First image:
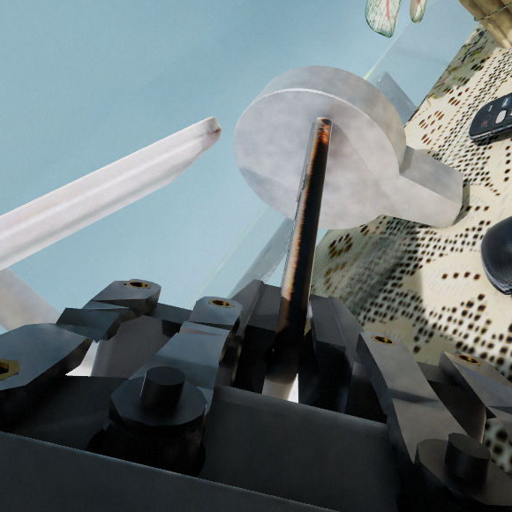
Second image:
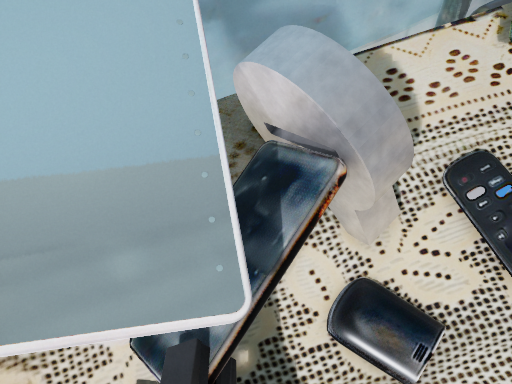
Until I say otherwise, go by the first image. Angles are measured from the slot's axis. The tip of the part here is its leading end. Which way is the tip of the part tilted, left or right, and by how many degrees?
Left, 10 degrees
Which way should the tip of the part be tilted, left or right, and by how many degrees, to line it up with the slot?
Right, 10 degrees
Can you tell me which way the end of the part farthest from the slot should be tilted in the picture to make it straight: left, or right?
Left
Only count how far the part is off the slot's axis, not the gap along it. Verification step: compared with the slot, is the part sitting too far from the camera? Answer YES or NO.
NO
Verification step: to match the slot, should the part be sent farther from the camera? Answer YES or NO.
YES
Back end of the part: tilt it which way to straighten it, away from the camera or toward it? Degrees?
Away from the camera, 7°
